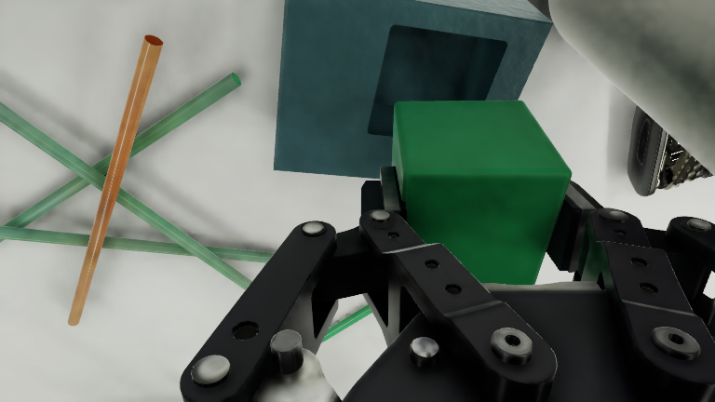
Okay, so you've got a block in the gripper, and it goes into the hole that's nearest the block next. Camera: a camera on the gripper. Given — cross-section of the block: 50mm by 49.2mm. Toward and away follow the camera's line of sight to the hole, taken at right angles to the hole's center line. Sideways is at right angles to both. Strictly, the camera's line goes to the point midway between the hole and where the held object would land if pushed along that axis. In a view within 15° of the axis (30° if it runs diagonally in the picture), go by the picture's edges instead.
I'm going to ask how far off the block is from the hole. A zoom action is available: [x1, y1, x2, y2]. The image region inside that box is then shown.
[240, 10, 600, 370]
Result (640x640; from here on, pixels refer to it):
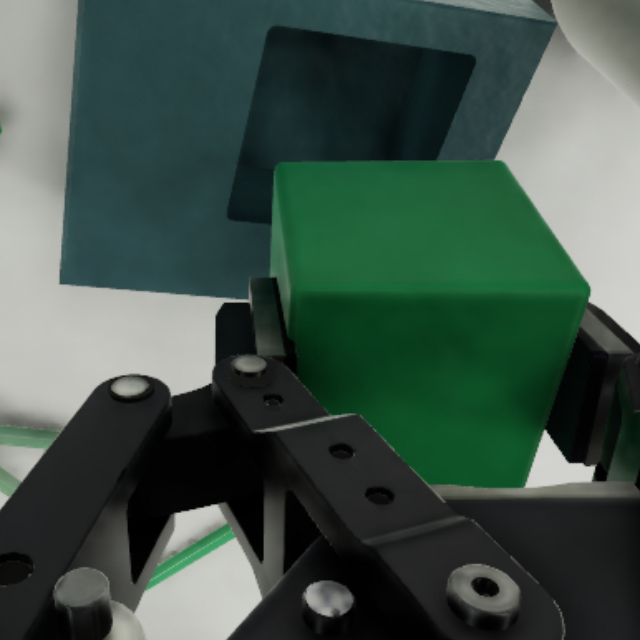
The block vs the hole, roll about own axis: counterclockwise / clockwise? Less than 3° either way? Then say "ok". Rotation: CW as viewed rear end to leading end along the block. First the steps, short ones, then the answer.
Across its leading end, its midline runs from (270, 259) to (482, 257)
Matched to the hole, that would run from (272, 242) to (476, 274)
So it's rolled about 11° counterclockwise
Answer: counterclockwise
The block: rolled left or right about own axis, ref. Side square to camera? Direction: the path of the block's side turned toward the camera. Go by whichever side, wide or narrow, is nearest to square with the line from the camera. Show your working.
Across its leading end, its midline runs from (270, 259) to (482, 257)
Square to the camera, that would run from (275, 290) to (483, 224)
So it's rolled about 21° right
Answer: right
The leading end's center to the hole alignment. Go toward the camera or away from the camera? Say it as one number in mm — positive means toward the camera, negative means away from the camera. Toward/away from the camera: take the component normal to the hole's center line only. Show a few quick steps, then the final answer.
Leading end at (376, 258), hole at (344, 142)
Gap along the axis ≈ 28.1 mm
Pushed straight in, it lands at (349, 194)
Its miss has a component of 48.9 px away from the camera
Scale that way ≈ 3.35 px/mm
Offset = 48.9 / 3.35 = 14.6 mm
Answer: 14.6
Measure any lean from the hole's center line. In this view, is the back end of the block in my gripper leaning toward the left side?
Yes
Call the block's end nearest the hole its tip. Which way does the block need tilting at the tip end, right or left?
Left
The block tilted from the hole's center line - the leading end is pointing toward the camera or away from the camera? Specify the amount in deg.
away, 7°
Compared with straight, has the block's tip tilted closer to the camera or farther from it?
Farther from the camera.
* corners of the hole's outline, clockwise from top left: (269, 24), (479, 55), (404, 238), (224, 219)
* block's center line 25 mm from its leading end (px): (395, 322)
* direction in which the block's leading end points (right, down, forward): [0.01, -0.61, 0.79]
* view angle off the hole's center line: 31°
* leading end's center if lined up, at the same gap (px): (372, 204)
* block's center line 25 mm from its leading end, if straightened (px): (406, 329)
